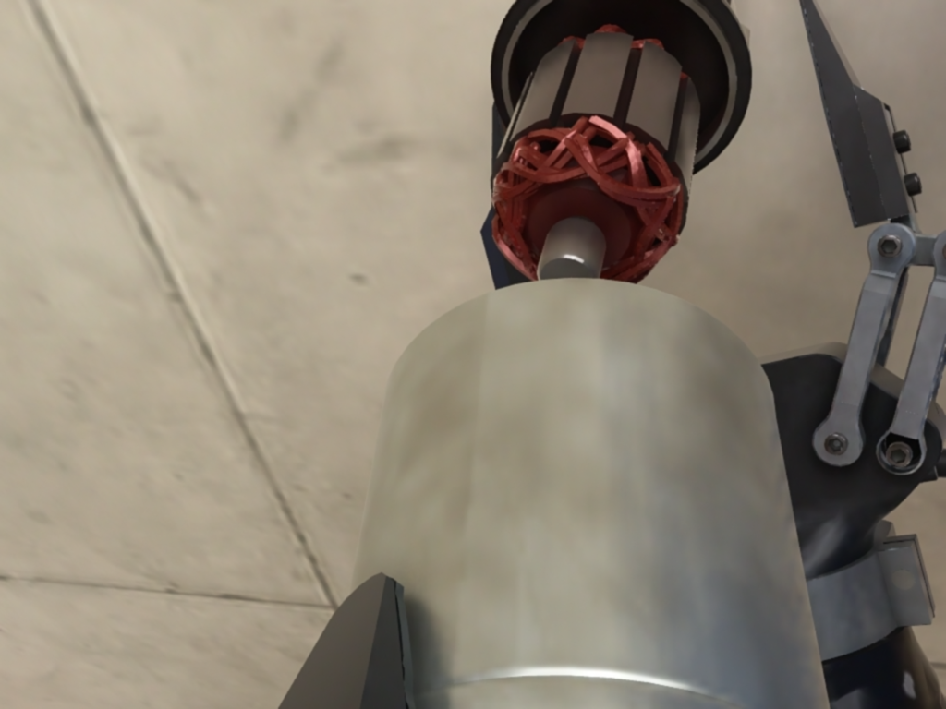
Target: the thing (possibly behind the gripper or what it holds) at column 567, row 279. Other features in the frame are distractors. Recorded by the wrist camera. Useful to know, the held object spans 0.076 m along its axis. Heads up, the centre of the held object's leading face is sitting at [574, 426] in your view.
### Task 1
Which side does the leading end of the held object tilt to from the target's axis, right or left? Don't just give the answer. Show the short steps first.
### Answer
Leading end at [574, 426]
30 mm back along its center line: [574, 594]
If it were straight, that would be at [539, 591]
The difference has a component of 34.7 px right
At about 7.63 px/mm, that's 34.7 / 7.63 = 4.5 mm
Its rear end leans asin(4.5 / 30) = 9° that way, so its leading end points left
Final answer: left
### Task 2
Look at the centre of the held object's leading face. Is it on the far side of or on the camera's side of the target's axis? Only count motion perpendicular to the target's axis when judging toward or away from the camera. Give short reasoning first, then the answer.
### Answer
Leading end at [574, 426], target at [567, 279]
Gap along the axis ≈ 39.2 mm
Pushed straight on, it lands at [608, 268]
Its miss has a component of 20.1 px towards the camera
Scale that way ≈ 4.26 px/mm
Offset = 20.1 / 4.26 = 4.7 mm
Final answer: camera's side
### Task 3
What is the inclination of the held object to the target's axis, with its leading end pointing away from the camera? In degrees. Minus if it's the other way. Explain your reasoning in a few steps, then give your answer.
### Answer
If it were straight, the held object would be seen about 48° from end-on
It's seen about 47° from end-on
Its rear end leans 48 - 47 = 1° towards the camera, so its leading end points away from the camera
Final answer: 1
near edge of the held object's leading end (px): [612, 278]
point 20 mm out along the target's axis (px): [548, 353]
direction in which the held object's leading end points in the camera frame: [0.07, -0.69, 0.72]
